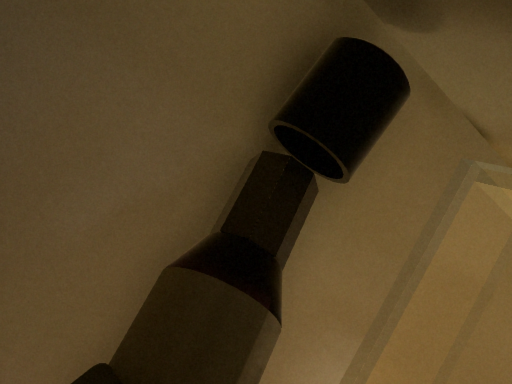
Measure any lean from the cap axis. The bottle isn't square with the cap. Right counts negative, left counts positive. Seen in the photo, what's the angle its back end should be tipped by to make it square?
9°

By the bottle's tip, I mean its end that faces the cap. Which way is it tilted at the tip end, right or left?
left

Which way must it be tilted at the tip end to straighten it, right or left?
right

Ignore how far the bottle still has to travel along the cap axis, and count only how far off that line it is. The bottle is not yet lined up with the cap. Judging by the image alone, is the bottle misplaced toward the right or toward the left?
Toward the left

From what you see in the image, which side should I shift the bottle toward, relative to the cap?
The right

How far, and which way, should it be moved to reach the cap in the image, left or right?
1.2 mm right

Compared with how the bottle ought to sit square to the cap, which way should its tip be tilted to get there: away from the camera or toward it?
Toward it

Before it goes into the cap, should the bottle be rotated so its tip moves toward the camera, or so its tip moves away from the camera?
It should be rotated so its tip moves toward the camera.

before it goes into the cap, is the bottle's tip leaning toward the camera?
no

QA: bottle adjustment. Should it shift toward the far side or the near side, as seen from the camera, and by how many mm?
Near side, 4.8 mm

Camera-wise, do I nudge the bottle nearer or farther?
nearer
